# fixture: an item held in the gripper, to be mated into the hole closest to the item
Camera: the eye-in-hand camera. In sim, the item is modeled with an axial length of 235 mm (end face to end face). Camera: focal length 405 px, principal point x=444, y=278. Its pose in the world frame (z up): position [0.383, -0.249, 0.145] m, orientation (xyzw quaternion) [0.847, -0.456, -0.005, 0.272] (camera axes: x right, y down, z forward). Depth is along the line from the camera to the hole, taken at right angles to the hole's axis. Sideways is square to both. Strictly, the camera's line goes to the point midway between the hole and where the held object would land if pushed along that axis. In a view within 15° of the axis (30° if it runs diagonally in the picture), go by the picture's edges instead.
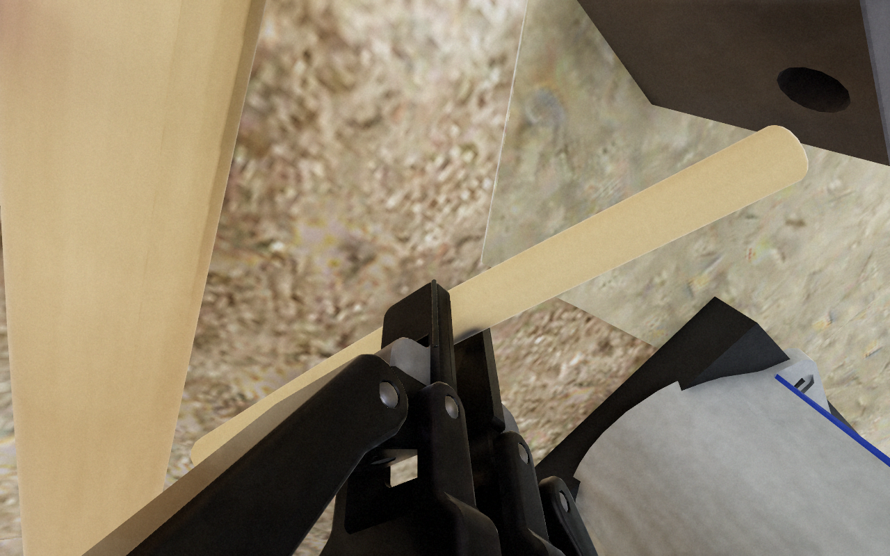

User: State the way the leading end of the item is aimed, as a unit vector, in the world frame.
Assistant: [0.92, -0.22, 0.32]

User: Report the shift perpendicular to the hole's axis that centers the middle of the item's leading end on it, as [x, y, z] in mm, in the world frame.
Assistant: [0.0, 0.8, -6.1]

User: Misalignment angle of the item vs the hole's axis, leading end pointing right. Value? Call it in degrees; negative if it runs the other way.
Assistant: 23

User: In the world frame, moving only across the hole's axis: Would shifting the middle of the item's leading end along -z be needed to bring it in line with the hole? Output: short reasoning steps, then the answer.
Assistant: Move right ≈ -5.2 mm, along [0.00, -0.65, 0.76]
Move farther from the camera ≈ 3.3 mm, along [0.00, -0.76, -0.65]
z: -5.2 × 0.76 + 3.3 × -0.65 = -6.1 mm
Answer: yes

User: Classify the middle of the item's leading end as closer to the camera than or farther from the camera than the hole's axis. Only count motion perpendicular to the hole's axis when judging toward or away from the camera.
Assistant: closer

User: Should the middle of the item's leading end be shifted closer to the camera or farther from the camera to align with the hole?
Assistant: farther

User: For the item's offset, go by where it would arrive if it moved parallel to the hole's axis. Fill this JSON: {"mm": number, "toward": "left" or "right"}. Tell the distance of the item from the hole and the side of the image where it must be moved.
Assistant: {"mm": 5.2, "toward": "left"}

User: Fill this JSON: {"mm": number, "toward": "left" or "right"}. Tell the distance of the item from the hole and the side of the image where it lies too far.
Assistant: {"mm": 5.2, "toward": "right"}

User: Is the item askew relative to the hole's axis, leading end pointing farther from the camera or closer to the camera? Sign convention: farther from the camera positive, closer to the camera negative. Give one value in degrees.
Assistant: -2

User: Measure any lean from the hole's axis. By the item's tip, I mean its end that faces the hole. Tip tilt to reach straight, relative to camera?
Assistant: 2° away from the camera.

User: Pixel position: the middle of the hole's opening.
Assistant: x=812, y=90

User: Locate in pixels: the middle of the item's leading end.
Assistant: x=791, y=149

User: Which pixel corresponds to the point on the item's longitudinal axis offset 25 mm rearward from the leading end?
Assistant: x=676, y=209

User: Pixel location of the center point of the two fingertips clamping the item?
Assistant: x=437, y=317

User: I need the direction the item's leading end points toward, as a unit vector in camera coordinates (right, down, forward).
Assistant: [0.79, -0.46, -0.41]

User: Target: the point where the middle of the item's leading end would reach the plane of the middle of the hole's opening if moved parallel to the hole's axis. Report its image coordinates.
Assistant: x=842, y=95

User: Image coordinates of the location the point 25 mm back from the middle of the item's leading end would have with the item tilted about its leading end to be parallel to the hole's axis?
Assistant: x=706, y=239
